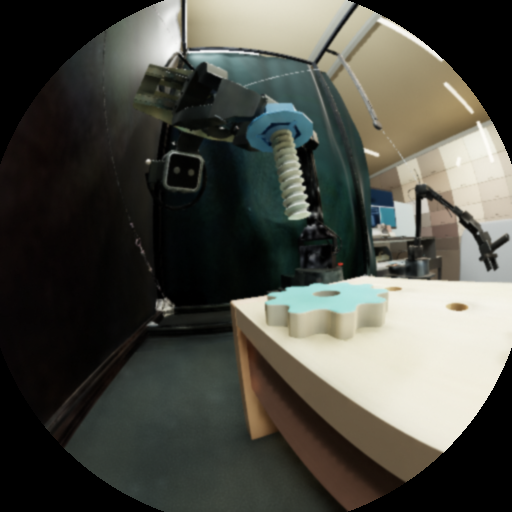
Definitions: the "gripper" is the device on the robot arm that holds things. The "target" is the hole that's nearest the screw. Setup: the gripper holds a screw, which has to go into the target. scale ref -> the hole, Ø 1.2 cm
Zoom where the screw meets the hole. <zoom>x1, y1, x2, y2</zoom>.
<zoom>130, 100, 390, 360</zoom>
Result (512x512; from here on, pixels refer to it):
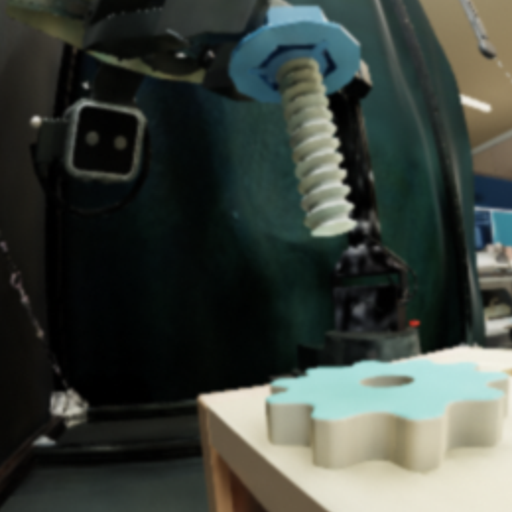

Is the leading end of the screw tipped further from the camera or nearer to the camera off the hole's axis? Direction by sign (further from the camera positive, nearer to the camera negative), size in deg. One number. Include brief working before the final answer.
If it were straight, the screw would be seen about 101° from end-on
It's seen about 103° from end-on
Its top leans 103 - 101 = 2° further from the camera, so its leading end points nearer to the camera
=> -2

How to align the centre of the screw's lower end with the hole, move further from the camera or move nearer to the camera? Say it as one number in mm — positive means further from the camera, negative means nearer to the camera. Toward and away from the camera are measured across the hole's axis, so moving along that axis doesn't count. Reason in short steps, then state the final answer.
Leading end at (334, 231), hole at (386, 380)
Gap along the axis ≈ 32.9 mm
Pushed straight in, it lands at (345, 380)
Its miss has a component of 2.2 px further from the camera
Scale that way ≈ 1.0 px/mm
Offset = 2.2 / 1.0 = 2.2 mm
=> -2.2

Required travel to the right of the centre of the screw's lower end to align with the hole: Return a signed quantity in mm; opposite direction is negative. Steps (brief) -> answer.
Leading end at (334, 231), hole at (386, 380)
Gap along the axis ≈ 32.9 mm
Pushed straight in, it lands at (345, 380)
Its miss has a component of 41.5 px to the left
Scale that way ≈ 4.54 px/mm
Offset = 41.5 / 4.54 = 9.1 mm
=> 9.1

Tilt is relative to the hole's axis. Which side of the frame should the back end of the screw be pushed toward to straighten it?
Right

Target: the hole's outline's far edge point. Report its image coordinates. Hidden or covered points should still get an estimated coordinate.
(385, 374)

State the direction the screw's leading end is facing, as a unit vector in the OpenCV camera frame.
[0.13, 0.99, -0.05]

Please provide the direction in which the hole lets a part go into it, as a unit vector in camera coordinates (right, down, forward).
[0.08, 1.00, 0.00]
